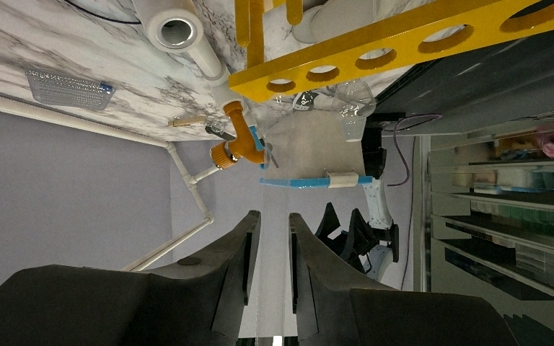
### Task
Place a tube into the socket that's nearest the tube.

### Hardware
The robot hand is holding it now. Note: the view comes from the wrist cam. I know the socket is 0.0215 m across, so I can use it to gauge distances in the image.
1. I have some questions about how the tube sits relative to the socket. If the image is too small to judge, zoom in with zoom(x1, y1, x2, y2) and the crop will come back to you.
zoom(210, 60, 340, 190)
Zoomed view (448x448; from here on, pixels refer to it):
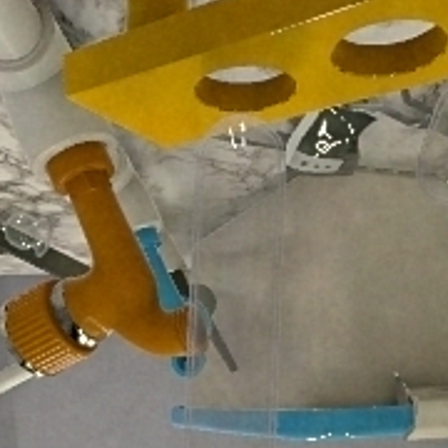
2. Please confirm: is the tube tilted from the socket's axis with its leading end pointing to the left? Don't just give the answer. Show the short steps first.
Leading end at (243, 119)
50 mm back along its center line: (233, 344)
If it were straight, that would be at (250, 346)
The difference has a component of 16.7 px to the left
At about 4.64 px/mm, that's 16.7 / 4.64 = 3.6 mm
Its tail end leans asin(3.6 / 50) = 4° that way, so its leading end points to the right
Answer: no
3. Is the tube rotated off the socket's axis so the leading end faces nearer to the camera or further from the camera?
further
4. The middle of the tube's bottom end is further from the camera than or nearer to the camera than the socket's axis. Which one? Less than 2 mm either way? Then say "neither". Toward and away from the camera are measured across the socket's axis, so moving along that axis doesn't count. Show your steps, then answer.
Leading end at (243, 119), socket at (245, 90)
Gap along the axis ≈ 6.1 mm
Pushed straight in, it lands at (242, 92)
Its miss has a component of 1.3 px further from the camera
Scale that way ≈ 1.99 px/mm
Offset = 1.3 / 1.99 = 0.7 mm
Answer: neither
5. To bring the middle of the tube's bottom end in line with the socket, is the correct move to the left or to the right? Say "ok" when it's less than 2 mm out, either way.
ok
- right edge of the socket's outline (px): (296, 88)
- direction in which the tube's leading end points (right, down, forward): [0.04, -1.00, 0.09]
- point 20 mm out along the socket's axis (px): (248, 181)
